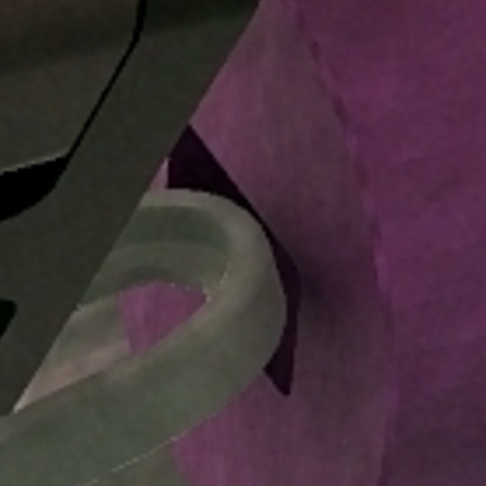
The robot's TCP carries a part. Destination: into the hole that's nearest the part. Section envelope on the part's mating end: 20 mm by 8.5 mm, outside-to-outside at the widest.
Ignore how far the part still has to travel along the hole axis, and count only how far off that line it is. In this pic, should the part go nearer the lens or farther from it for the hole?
Farther

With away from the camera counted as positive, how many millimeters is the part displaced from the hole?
-10 mm

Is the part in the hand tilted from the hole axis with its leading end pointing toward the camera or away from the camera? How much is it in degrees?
Toward, 6 deg

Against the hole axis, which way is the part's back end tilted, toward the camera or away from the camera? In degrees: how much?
Away, 6 deg

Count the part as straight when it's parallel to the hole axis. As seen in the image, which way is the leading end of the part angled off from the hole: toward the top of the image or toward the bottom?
top

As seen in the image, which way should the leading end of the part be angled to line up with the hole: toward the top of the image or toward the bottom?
bottom
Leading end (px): (264, 246)
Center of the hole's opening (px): (230, 252)
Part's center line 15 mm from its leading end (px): (100, 336)
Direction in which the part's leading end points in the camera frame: [0.83, -0.44, 0.34]
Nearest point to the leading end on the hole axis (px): (217, 255)
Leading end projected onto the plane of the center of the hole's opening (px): (277, 243)
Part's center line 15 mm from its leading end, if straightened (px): (88, 285)
